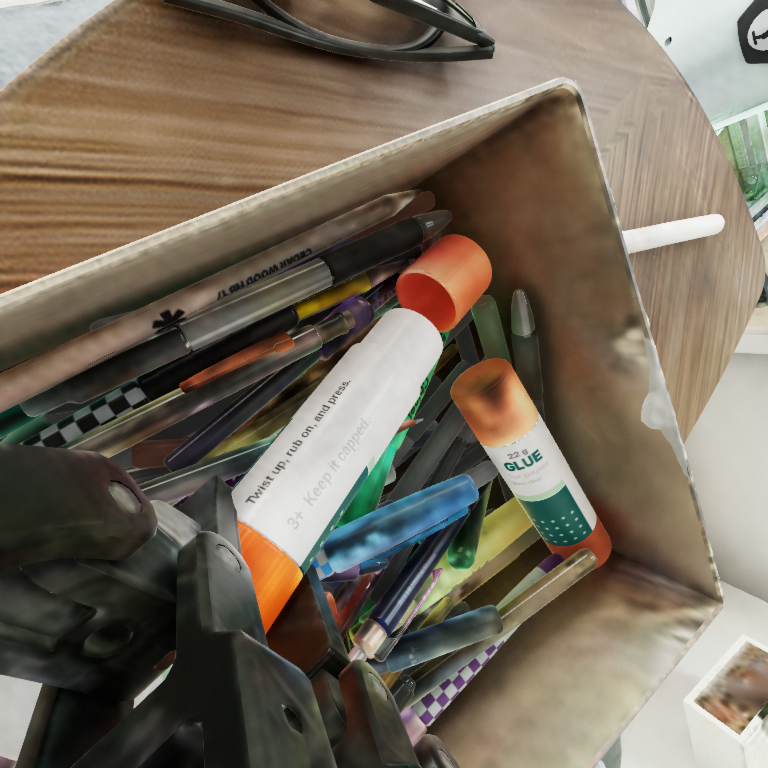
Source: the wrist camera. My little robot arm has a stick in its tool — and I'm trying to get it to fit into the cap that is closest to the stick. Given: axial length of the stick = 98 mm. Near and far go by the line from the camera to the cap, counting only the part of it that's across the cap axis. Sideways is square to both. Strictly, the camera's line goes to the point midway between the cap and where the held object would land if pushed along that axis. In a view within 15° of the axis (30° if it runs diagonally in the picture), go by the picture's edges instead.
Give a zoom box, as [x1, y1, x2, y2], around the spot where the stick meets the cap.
[170, 230, 550, 610]
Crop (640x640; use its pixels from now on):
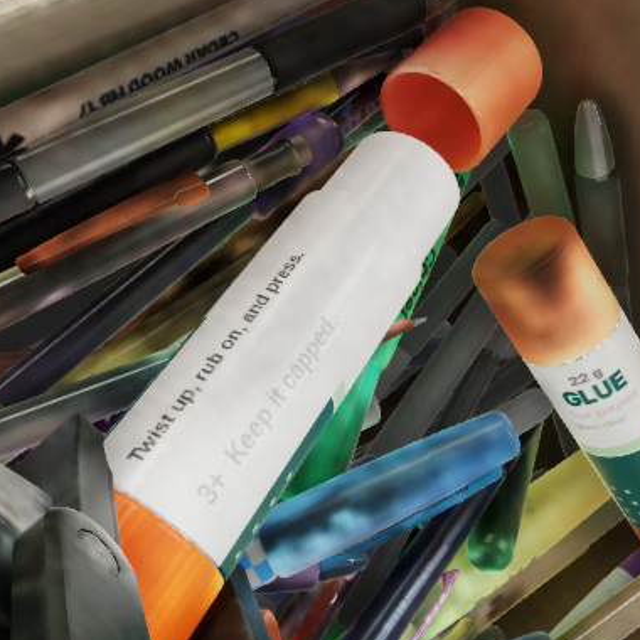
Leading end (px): (405, 179)
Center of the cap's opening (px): (431, 122)
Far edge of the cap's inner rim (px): (407, 148)
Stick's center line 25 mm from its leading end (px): (342, 265)
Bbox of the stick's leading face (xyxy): [354, 131, 459, 224]
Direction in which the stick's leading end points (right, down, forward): [0.49, -0.68, 0.54]
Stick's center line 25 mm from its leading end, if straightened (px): (329, 262)
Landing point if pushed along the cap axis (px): (445, 136)
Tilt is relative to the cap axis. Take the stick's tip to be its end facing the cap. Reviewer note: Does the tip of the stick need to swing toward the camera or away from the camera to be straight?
The tip needs to swing 5° toward the camera.
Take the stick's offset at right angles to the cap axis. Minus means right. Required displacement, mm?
4.3 mm
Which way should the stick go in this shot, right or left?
It should go left.
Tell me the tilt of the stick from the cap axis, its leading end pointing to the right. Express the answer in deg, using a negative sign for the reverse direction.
-5
